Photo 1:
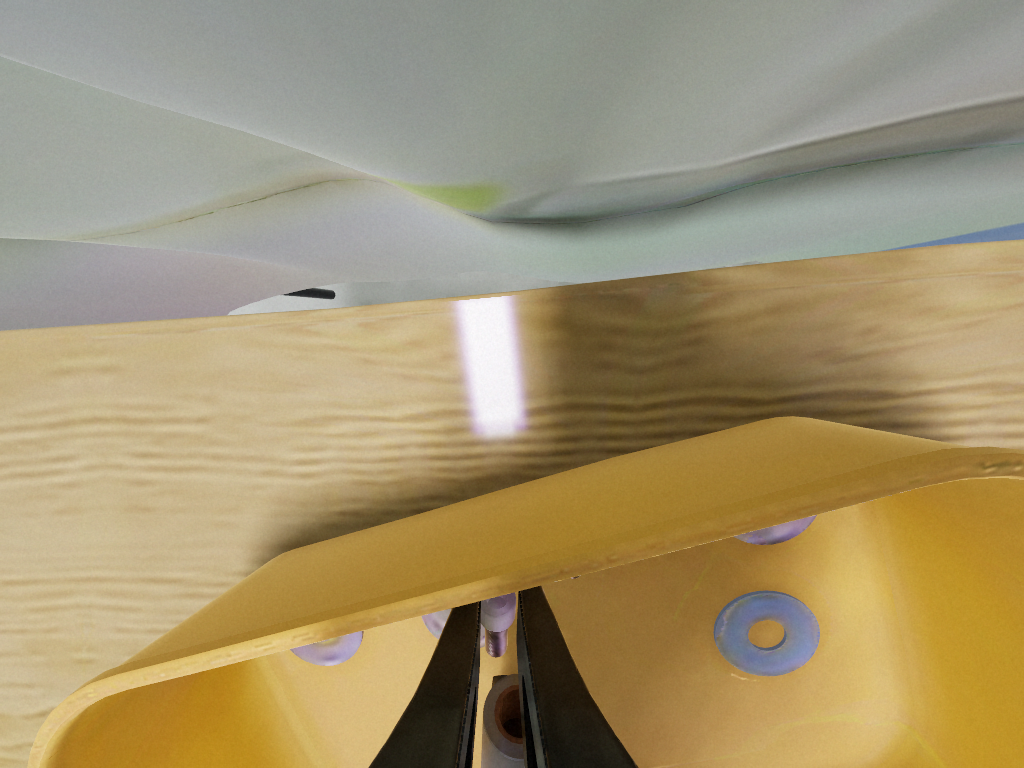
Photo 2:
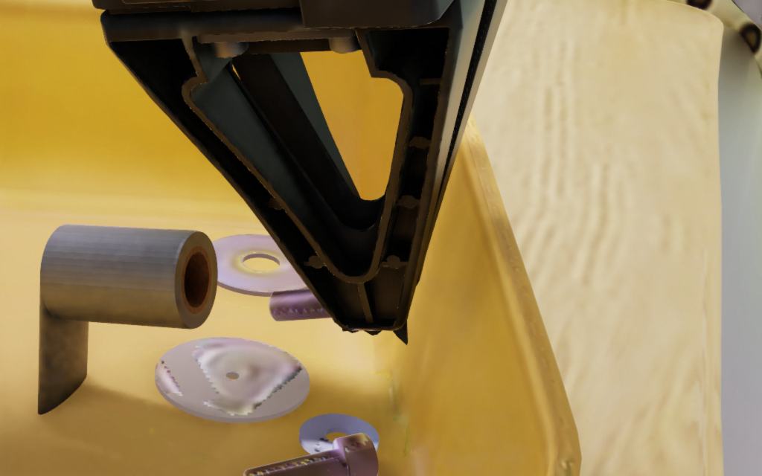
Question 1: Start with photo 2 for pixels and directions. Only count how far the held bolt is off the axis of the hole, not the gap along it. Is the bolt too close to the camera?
No.
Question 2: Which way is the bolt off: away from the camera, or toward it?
away
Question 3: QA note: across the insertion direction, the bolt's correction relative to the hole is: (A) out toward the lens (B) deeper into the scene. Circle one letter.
A
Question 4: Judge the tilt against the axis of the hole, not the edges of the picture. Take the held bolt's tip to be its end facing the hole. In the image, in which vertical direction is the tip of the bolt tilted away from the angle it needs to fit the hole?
Down
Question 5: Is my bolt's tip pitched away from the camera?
Yes.
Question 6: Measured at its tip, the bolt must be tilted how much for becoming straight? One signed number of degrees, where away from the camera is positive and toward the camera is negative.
-2.7°
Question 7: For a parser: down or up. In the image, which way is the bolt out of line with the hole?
down
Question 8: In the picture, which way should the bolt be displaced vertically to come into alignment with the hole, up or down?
Up
